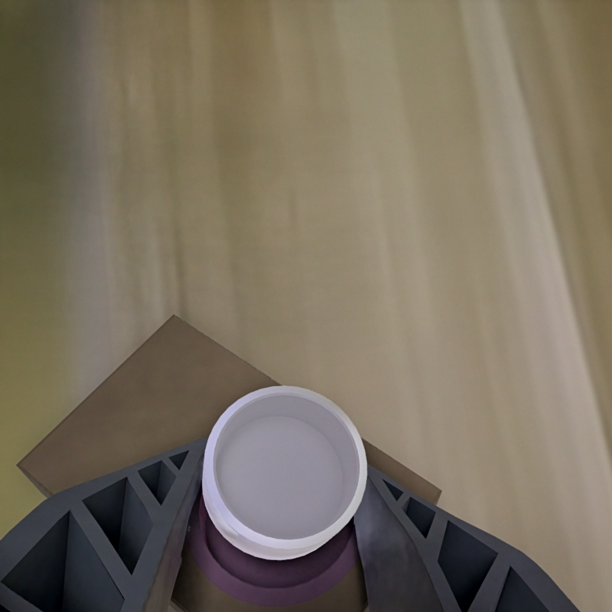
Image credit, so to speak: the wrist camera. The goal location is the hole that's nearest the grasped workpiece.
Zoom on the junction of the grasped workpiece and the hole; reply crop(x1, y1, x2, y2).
crop(100, 292, 420, 612)
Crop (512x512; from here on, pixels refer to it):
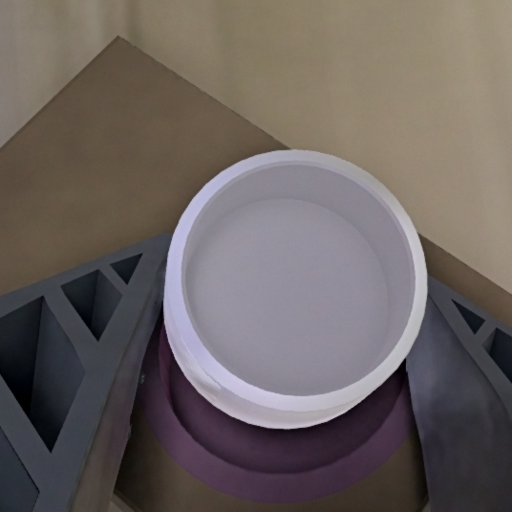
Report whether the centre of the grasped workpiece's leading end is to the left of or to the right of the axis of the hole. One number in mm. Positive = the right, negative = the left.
0.6
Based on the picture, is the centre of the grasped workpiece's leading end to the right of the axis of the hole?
Yes
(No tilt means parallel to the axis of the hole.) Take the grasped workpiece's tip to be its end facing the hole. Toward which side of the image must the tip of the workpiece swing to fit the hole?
Right
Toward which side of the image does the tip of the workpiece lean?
Left
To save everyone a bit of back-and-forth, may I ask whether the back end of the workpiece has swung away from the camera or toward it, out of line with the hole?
Toward
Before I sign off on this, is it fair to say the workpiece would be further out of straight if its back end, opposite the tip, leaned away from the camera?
No
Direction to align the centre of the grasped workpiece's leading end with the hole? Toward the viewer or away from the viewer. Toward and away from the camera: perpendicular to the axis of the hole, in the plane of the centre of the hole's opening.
Toward
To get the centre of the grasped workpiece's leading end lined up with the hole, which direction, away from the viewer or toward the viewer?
Toward
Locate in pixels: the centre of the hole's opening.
[283, 342]
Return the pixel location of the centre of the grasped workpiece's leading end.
[283, 303]
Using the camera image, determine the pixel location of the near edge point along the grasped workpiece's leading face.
[299, 429]
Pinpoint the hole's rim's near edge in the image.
[302, 472]
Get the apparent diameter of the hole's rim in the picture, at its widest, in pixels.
252
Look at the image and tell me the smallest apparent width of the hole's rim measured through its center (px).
243
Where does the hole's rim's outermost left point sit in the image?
[158, 363]
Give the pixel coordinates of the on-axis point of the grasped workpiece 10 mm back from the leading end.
[294, 282]
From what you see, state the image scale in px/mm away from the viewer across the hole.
8.2
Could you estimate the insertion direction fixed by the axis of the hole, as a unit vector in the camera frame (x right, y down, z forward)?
[0.02, 0.59, 0.81]
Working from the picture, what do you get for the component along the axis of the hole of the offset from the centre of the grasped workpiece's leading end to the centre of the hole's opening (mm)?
6.2
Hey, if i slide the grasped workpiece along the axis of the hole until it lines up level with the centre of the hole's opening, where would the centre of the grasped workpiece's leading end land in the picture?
[286, 323]
